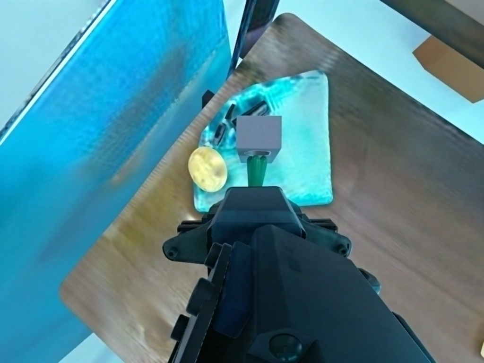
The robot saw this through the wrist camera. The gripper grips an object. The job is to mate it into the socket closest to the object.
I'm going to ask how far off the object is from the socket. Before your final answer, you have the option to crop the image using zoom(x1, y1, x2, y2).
zoom(190, 120, 290, 220)
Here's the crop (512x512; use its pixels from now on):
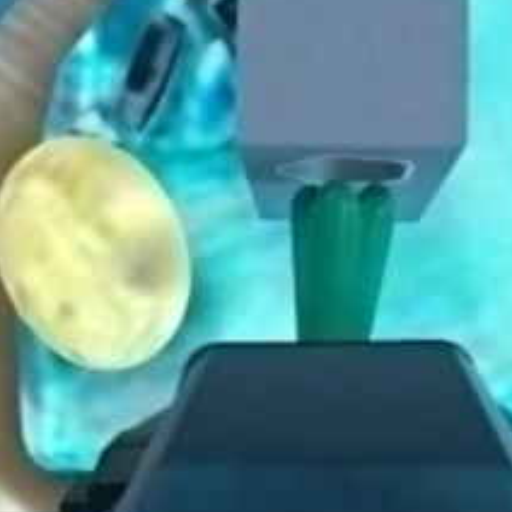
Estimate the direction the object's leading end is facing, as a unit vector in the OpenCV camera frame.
[0.05, -1.00, 0.07]
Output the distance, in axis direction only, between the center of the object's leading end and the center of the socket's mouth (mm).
2.8
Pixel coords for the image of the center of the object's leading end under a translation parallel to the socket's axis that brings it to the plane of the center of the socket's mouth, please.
(347, 167)
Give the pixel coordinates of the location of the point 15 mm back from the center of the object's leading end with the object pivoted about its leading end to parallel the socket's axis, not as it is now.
(344, 275)
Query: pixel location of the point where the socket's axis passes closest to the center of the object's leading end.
(347, 188)
